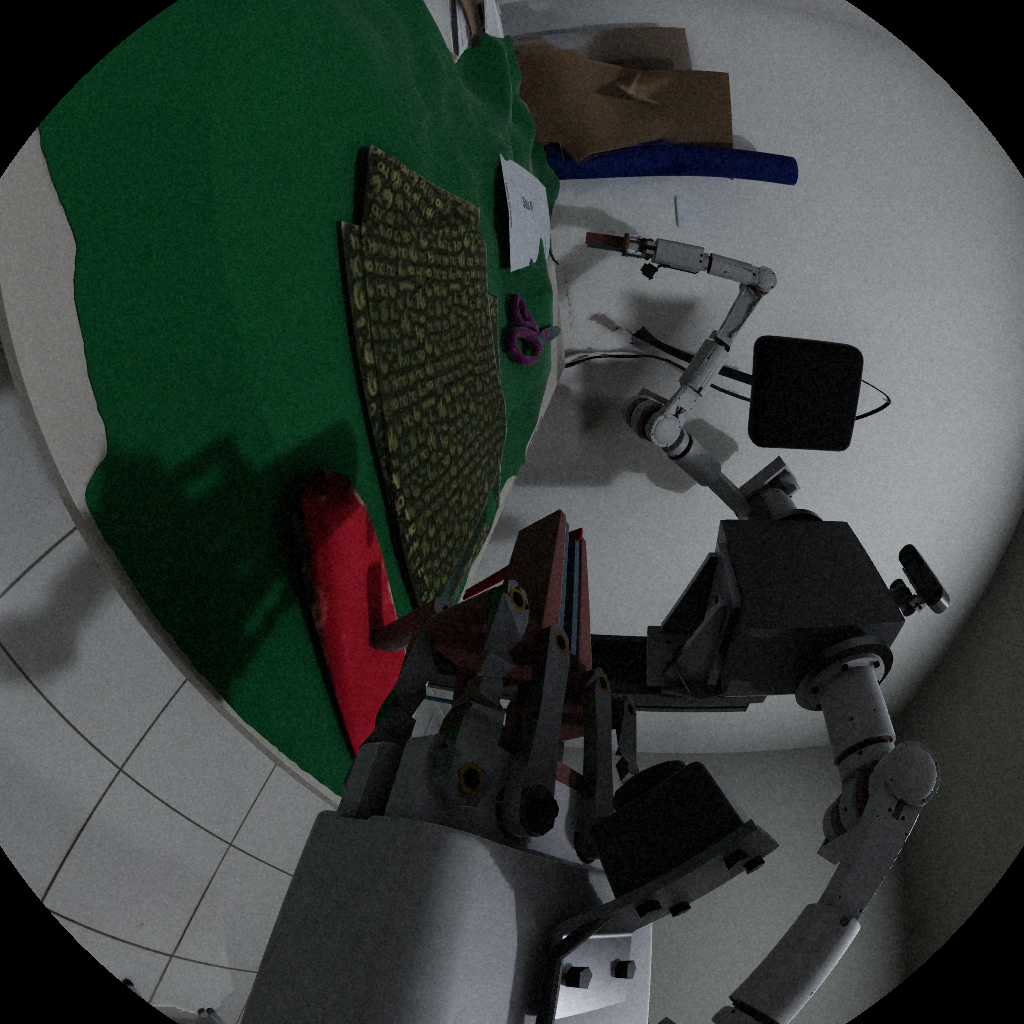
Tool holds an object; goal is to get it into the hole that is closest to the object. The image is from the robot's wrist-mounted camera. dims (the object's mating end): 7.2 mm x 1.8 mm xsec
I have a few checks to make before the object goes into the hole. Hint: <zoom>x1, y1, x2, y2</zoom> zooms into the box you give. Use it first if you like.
<zoom>390, 530, 520, 660</zoom>
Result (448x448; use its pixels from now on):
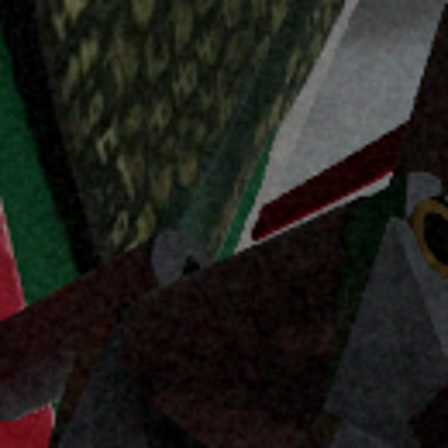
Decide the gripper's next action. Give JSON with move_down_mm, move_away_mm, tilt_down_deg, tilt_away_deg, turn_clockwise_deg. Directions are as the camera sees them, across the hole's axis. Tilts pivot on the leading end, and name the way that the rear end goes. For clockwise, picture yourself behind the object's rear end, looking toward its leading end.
{"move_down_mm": 1.7, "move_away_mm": 4.0, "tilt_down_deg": 0, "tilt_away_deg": 0, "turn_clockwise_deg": 0}
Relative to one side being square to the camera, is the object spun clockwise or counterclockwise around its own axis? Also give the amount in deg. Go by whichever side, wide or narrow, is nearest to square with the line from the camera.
Unclear from this view: somewhere between 14° counterclockwise and 42° counterclockwise. A closer look or another angle would help.
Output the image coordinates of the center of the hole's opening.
x=189, y=276
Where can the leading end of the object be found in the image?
x=255, y=226
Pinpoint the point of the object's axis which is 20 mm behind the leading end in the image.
x=374, y=160
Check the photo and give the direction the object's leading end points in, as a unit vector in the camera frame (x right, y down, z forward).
[-0.79, 0.50, 0.34]
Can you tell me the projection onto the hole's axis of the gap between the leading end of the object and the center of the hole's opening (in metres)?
0.0161 m
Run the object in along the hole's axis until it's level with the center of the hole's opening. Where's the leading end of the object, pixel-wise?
x=168, y=273
